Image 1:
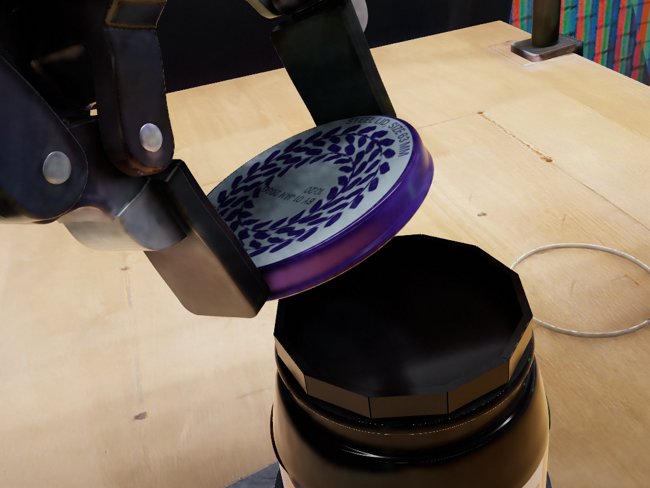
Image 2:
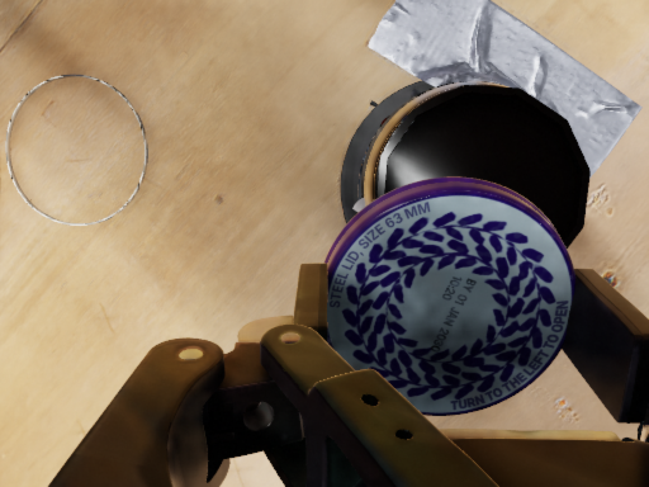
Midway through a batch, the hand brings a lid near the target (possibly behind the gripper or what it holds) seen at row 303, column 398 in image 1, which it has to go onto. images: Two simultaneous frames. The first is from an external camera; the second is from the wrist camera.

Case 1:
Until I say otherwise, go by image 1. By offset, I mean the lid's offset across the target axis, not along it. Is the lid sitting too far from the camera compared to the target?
Yes

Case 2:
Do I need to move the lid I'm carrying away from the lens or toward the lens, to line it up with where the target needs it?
I need to move it toward the lens.

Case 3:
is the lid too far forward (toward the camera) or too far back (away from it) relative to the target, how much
too far back, 23.1 mm

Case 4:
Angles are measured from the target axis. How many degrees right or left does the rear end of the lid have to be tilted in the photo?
18° right.

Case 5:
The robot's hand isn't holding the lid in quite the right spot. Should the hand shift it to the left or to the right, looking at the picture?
It should shift it to the right.
